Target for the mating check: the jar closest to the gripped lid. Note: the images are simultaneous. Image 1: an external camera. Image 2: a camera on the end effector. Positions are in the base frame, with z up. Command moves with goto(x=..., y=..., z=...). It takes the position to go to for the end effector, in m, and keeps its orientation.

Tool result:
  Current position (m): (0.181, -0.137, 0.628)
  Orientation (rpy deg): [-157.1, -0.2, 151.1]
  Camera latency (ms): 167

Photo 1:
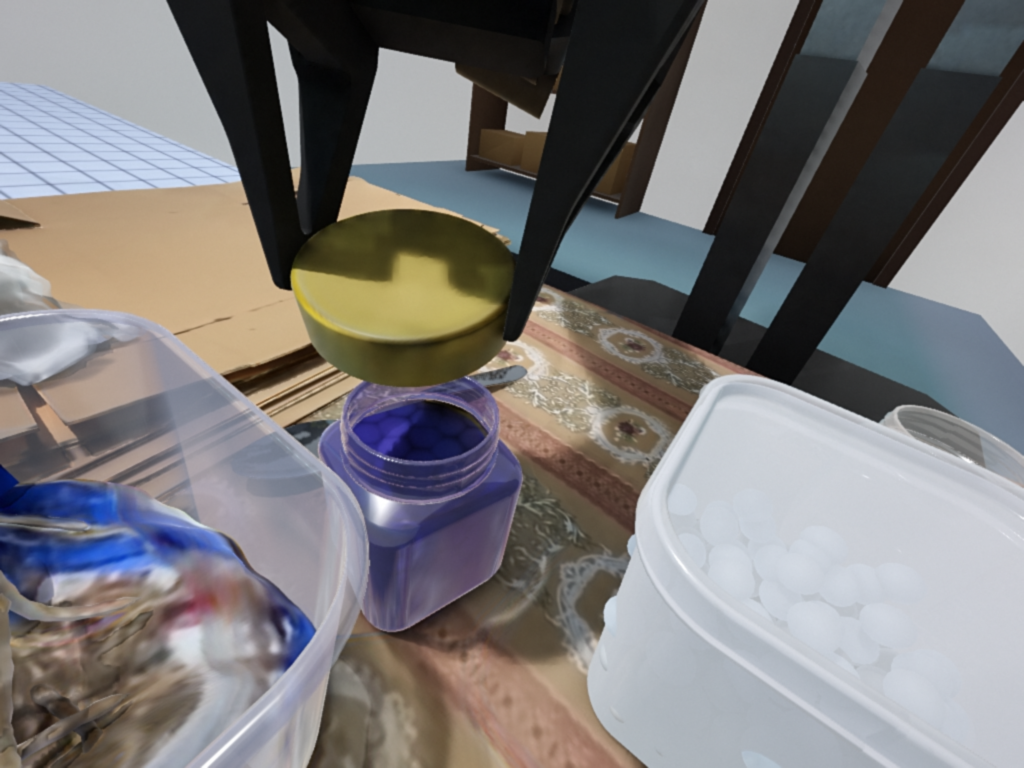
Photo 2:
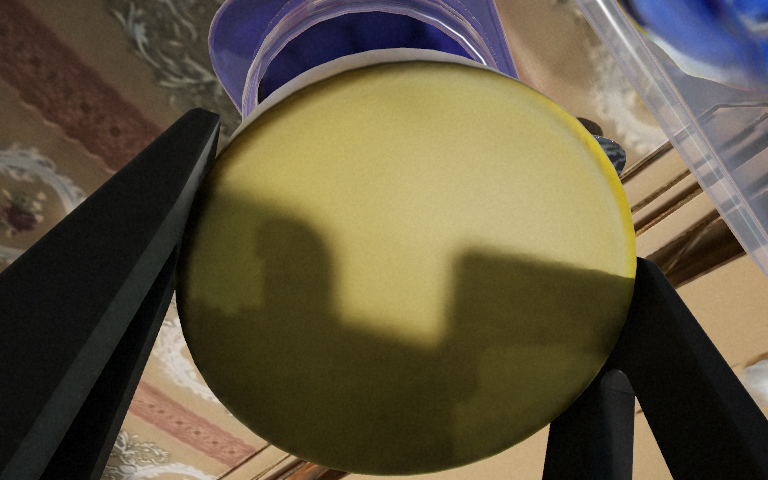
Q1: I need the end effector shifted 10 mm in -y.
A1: goto(x=0.181, y=-0.147, z=0.628)

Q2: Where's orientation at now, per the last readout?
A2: [-157.1, -0.2, 151.1]
